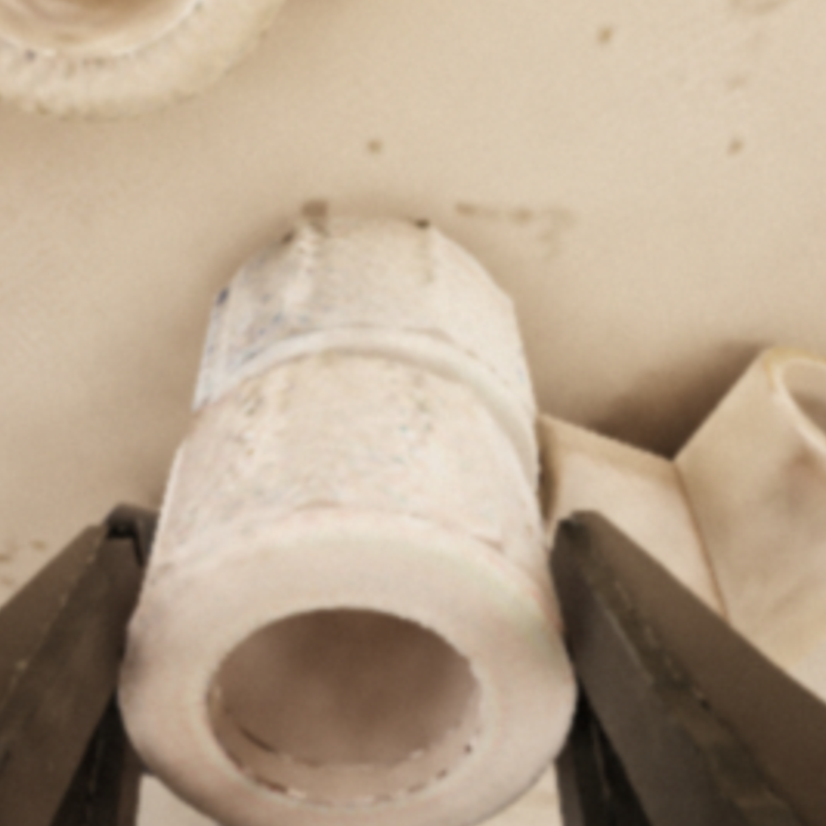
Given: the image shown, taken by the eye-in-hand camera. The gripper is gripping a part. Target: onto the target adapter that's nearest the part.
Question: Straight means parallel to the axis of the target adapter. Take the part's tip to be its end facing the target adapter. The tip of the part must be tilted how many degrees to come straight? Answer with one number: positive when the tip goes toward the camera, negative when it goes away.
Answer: +6°
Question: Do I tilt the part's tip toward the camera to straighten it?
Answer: Yes.
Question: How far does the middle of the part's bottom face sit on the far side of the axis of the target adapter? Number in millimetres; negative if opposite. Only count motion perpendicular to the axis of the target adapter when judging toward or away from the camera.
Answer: 0
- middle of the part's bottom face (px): (346, 508)
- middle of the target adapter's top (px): (362, 486)
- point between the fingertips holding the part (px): (344, 569)
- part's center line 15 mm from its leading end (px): (346, 610)
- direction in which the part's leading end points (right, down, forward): [0.02, -0.48, 0.88]
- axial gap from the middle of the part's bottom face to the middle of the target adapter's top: 3 mm
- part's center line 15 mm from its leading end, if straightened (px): (346, 621)
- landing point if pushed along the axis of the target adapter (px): (346, 489)
